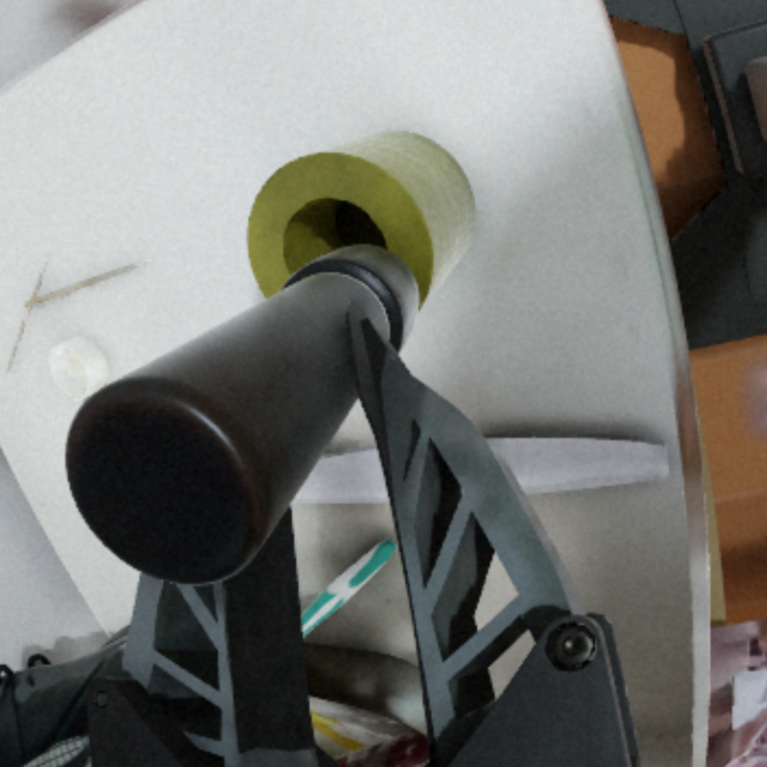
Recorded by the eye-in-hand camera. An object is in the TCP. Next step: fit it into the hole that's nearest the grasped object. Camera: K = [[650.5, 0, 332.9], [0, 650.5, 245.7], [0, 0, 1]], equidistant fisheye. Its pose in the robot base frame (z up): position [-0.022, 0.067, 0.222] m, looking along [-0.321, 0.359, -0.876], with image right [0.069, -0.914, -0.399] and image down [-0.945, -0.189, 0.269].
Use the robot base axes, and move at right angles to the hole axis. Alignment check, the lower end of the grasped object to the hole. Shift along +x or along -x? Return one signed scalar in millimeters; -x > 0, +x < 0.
-9.0
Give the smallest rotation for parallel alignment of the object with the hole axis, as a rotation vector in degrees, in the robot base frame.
[-8, -11, 0]
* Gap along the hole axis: 4.9 mm
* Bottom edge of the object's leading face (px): [362, 350]
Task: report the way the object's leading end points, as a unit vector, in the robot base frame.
[-0.19, 0.15, -0.97]
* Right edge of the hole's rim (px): [388, 261]
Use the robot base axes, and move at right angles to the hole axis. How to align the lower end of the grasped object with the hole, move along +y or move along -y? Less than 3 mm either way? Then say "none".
+y
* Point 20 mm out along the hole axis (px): [303, 275]
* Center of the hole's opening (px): [333, 254]
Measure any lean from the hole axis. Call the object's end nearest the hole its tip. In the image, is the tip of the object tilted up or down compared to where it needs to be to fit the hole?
down
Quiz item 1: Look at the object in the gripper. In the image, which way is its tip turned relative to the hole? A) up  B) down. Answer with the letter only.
B
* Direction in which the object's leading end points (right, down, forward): [0.24, -0.11, 0.96]
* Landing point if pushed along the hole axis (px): [371, 292]
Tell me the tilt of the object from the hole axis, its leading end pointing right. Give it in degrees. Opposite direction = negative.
-9
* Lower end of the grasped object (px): [365, 298]
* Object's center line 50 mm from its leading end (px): [318, 342]
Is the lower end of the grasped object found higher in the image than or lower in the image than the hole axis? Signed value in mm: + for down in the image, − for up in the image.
10.0
